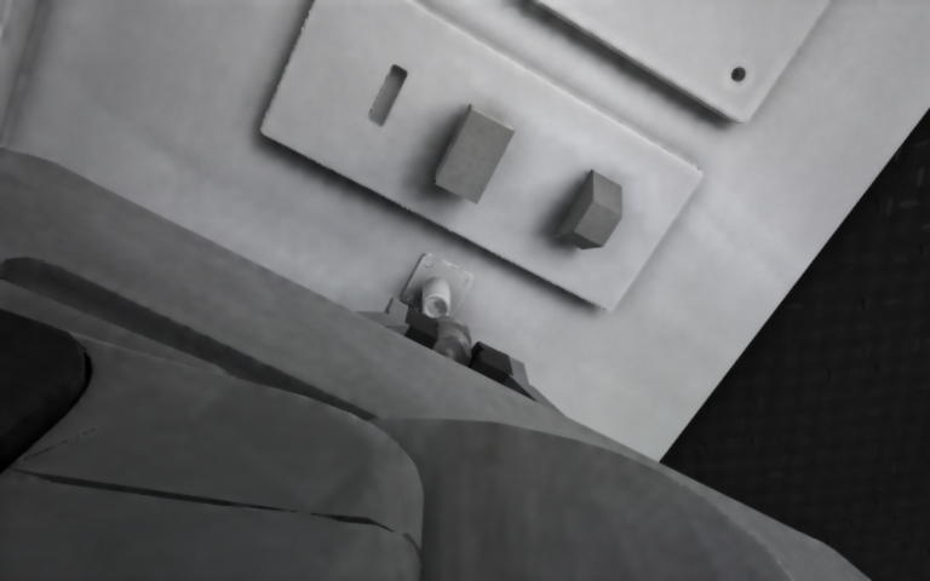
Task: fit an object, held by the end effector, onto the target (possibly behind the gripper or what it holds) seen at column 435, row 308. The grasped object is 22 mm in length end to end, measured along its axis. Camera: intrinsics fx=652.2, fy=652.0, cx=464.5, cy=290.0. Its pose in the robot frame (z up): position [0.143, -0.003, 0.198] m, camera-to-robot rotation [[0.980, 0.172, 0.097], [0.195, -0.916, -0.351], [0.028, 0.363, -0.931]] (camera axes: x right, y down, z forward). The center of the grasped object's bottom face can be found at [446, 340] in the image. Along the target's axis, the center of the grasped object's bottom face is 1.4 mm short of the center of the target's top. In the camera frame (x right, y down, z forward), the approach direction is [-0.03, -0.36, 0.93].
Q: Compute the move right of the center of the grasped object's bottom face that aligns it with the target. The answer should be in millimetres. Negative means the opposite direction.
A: -3.3

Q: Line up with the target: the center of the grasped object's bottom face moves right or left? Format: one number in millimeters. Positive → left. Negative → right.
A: 3.3

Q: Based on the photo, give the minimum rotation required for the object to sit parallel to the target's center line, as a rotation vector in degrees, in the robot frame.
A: [5, 1, 0]

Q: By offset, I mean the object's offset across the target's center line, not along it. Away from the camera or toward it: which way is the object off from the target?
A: away

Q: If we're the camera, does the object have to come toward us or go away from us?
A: toward us

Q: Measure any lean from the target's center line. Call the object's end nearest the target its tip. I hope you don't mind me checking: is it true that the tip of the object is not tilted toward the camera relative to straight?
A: Yes

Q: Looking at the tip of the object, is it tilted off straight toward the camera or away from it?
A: Away

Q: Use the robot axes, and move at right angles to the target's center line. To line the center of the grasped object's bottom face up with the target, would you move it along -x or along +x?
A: -x

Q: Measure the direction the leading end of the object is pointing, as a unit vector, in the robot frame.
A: [0.02, -0.09, -1.00]
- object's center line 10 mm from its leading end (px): [446, 352]
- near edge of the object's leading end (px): [447, 316]
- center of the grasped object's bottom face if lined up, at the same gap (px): [435, 310]
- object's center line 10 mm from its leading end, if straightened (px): [446, 355]
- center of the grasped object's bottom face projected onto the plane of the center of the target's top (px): [446, 337]
